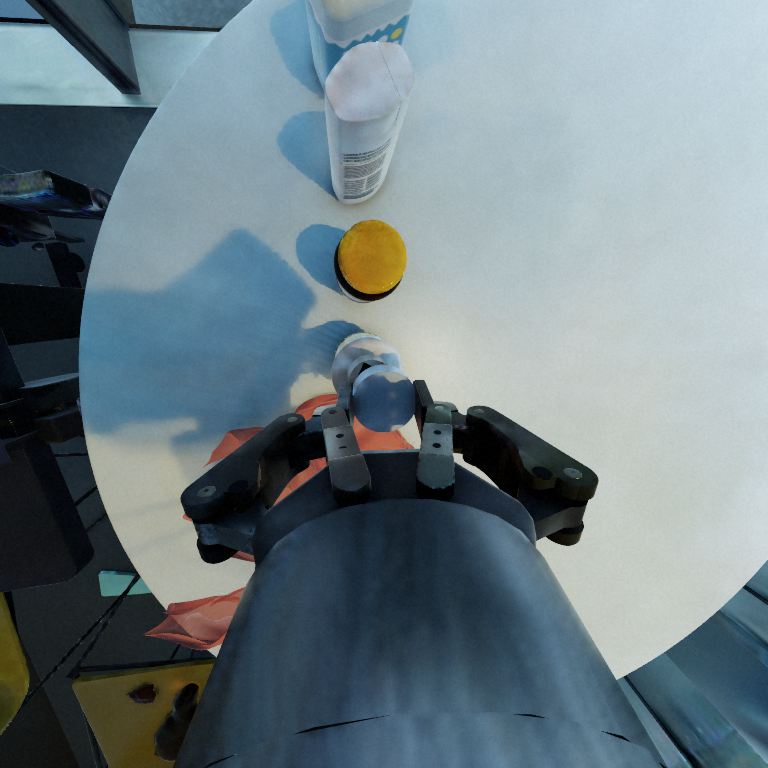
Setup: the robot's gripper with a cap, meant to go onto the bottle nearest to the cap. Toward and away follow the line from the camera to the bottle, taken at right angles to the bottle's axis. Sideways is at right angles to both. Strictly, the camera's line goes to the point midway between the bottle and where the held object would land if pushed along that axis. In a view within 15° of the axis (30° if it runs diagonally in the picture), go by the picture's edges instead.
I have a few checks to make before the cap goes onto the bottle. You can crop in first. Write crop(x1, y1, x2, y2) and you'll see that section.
crop(330, 330, 450, 450)
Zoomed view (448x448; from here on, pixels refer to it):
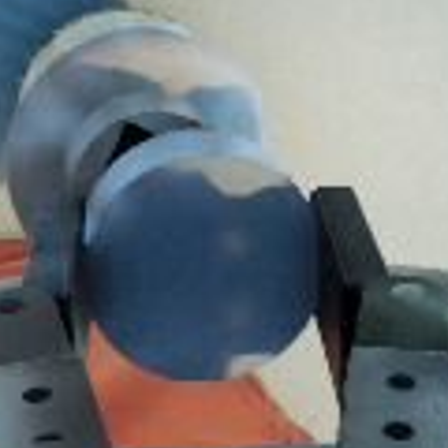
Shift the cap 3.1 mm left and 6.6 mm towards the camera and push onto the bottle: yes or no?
No. Tilt the cap's back end 4° towards the camera, pivoting on its leading end. Then make that move, and guide it straight on.
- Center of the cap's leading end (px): (194, 240)
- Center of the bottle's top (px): (155, 195)
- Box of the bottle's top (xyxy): [70, 111, 239, 276]
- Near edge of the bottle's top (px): (121, 117)
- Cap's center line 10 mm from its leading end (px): (202, 260)
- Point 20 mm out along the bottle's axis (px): (167, 222)
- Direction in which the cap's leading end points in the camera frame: [-0.13, -0.30, 0.94]
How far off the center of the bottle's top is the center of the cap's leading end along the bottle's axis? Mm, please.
Can't tell exactly when looking along the axis: roughly 4 to 26 mm. A look from the side would settle it.
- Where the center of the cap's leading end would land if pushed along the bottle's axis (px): (185, 220)
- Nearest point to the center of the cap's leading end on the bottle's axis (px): (163, 213)
